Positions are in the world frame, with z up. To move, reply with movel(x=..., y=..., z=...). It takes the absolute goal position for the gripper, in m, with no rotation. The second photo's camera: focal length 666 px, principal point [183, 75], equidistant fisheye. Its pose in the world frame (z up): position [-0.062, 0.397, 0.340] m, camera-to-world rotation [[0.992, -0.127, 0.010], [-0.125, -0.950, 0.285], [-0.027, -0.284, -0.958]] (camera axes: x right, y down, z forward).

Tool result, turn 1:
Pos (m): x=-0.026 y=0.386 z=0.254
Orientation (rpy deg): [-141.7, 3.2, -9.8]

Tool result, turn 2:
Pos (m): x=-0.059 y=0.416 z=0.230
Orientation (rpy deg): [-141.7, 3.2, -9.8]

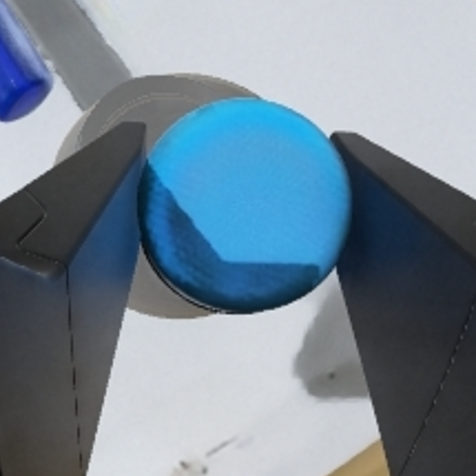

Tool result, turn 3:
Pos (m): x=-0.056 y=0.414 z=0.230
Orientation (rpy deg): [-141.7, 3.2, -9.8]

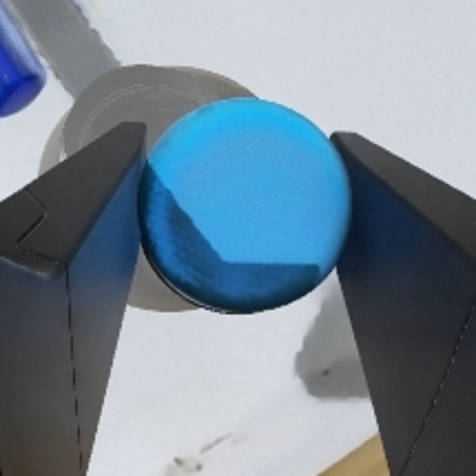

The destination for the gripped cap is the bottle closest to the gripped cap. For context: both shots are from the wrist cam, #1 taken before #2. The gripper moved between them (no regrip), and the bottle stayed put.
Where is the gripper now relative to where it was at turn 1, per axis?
x=-0.030 y=0.028 z=-0.024
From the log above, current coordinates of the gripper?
x=-0.056 y=0.414 z=0.230
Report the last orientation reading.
[-141.7, 3.2, -9.8]
